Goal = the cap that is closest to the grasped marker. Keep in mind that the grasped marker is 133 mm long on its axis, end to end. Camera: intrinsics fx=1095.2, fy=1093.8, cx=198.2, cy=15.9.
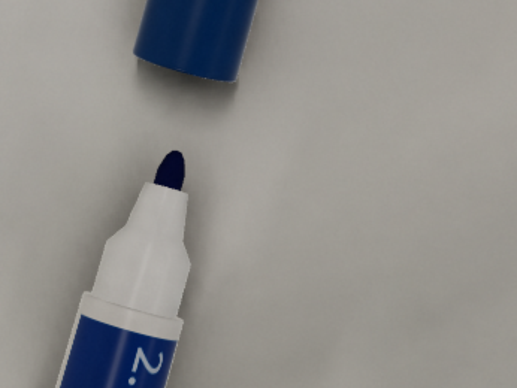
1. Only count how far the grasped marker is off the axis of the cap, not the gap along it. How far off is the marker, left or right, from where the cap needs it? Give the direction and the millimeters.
2 mm right

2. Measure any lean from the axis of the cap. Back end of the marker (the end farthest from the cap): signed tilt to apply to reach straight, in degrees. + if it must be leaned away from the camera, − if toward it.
14°

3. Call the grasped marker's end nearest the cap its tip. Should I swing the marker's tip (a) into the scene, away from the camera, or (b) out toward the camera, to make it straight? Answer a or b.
b
